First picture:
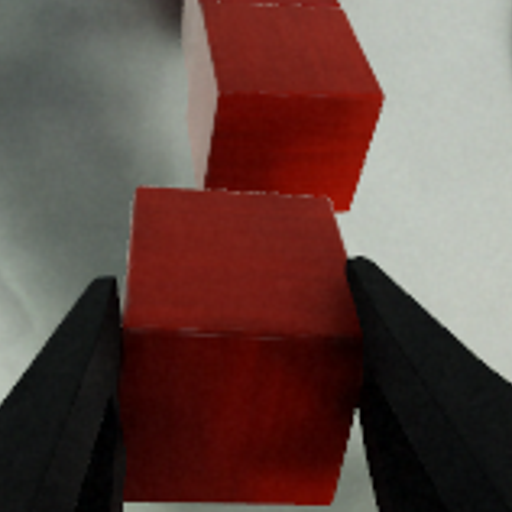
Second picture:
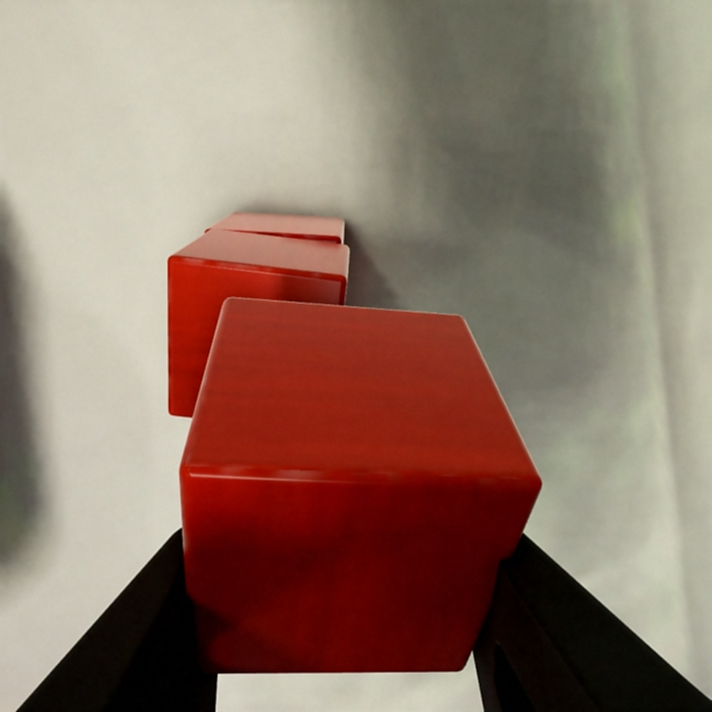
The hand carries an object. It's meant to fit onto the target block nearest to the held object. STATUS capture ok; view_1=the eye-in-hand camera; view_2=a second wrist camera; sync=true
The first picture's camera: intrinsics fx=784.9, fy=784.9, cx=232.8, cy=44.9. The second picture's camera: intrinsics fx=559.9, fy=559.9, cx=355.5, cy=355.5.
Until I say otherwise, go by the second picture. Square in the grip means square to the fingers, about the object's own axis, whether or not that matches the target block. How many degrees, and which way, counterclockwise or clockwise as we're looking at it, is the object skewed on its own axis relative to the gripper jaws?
9 degrees clockwise
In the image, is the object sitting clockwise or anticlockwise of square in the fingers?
clockwise
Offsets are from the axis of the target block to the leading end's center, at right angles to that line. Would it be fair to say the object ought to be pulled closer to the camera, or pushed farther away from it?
pushed
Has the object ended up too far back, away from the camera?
No
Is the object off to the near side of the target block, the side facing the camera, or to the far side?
near
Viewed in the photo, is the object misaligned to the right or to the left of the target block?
Right
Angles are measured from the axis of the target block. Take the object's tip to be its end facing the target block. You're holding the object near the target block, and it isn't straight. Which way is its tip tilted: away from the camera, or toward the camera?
toward
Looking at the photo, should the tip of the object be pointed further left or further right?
It should be pointed further right.
